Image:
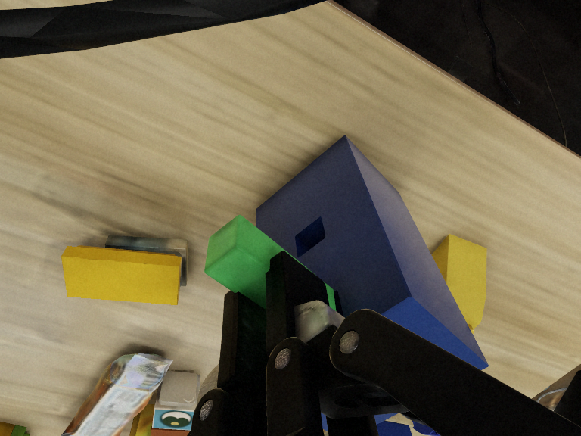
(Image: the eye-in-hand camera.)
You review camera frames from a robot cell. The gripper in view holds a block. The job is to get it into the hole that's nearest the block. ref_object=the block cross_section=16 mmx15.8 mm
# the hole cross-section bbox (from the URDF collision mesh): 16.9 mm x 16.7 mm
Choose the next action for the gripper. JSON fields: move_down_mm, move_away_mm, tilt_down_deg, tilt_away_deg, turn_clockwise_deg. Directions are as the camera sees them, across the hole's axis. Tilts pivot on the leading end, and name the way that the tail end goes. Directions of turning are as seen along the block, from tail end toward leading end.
{"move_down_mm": -0.1, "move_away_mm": 0.4, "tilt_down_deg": 0, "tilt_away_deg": 0, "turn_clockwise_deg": -5}

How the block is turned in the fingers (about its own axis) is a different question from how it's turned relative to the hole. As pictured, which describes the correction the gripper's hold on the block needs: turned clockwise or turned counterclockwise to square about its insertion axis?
It needs to be turned counterclockwise.

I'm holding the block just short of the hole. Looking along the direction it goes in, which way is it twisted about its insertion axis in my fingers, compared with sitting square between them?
Clockwise
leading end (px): [320, 314]
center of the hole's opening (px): [323, 317]
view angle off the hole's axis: 51°
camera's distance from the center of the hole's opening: 16.5 cm
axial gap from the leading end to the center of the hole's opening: 2.2 mm
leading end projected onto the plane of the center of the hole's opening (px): [324, 317]
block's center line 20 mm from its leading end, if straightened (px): [283, 287]
